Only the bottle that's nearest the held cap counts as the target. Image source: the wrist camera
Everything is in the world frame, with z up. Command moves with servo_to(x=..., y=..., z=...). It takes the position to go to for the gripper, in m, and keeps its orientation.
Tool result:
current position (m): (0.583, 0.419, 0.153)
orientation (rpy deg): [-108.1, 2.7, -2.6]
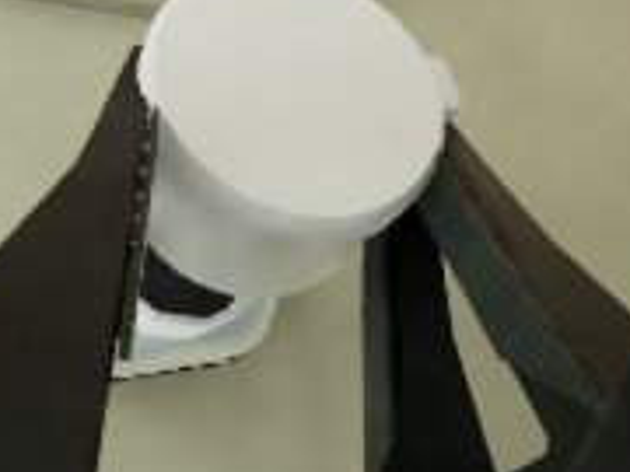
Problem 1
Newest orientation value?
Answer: [-108.1, 2.7, -2.6]

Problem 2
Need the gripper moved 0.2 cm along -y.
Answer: servo_to(x=0.583, y=0.417, z=0.153)
